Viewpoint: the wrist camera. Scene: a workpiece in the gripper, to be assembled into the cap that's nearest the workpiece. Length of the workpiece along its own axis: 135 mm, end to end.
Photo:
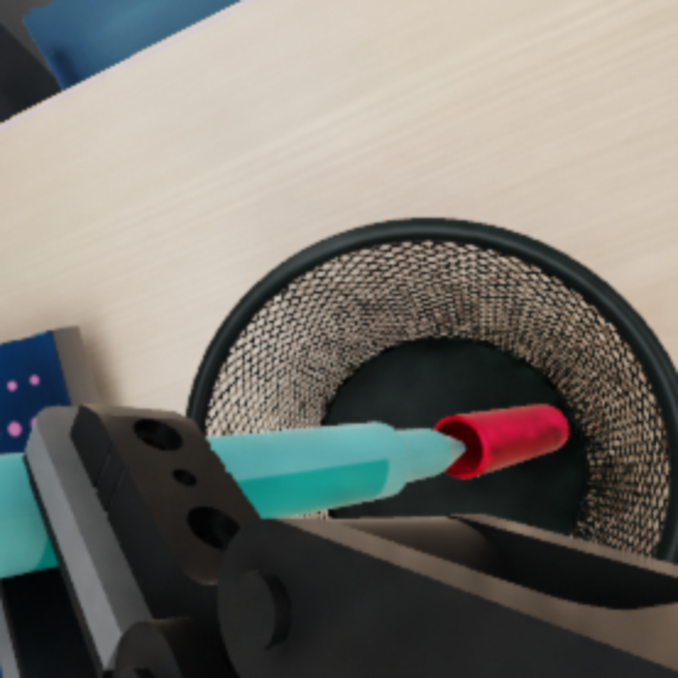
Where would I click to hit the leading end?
(460, 447)

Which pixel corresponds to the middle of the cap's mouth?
(457, 447)

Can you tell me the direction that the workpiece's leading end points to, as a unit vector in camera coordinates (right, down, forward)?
[0.76, 0.02, 0.65]

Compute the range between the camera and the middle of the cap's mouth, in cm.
19.8 cm

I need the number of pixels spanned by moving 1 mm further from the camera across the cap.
3.3

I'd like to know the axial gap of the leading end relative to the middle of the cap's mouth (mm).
6 mm

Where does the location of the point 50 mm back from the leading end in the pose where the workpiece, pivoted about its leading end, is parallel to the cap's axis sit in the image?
(318, 480)

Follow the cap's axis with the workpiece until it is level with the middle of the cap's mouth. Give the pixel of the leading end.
(474, 444)

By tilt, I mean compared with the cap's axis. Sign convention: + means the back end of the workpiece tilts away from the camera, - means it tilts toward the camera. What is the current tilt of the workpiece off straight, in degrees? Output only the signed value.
-7

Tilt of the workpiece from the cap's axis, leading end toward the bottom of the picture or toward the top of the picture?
Down

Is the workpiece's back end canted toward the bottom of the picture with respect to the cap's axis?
No

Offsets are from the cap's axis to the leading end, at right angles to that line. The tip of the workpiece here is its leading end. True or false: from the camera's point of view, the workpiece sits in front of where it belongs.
True

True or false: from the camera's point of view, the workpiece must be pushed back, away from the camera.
True
